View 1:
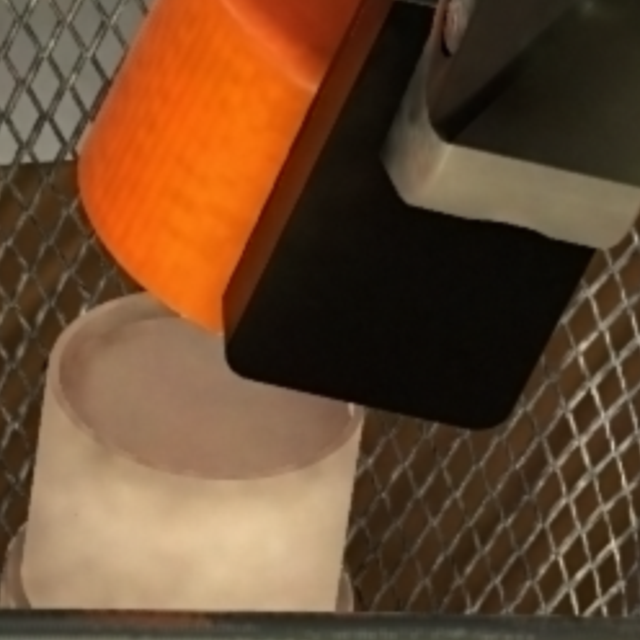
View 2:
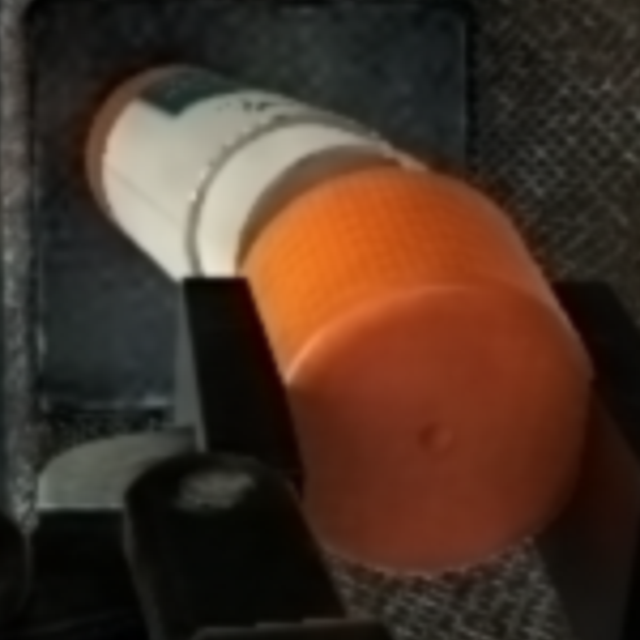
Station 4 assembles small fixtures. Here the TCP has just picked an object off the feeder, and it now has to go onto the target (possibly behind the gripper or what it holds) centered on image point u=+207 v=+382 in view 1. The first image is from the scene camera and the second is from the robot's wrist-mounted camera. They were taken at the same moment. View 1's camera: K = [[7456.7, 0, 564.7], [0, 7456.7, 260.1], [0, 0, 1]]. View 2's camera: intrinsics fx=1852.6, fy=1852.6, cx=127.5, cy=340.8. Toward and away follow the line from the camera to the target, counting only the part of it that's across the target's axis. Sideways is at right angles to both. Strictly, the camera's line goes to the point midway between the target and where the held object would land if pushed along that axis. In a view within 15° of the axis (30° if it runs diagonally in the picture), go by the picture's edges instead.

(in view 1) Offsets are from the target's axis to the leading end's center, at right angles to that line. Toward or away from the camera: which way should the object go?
Away from the camera
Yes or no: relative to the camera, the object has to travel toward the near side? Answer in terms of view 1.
No
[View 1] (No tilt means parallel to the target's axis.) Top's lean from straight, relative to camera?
4° toward the camera.
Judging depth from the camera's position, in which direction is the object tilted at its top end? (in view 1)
Toward the camera's position
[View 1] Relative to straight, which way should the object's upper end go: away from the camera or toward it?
Its upper end should go away from the camera.
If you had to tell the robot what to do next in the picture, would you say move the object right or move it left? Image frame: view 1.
I'd say move it left.
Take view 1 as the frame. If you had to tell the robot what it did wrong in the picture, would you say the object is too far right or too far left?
I'd say it's too far right.
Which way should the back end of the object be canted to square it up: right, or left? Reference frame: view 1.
It should be canted left.
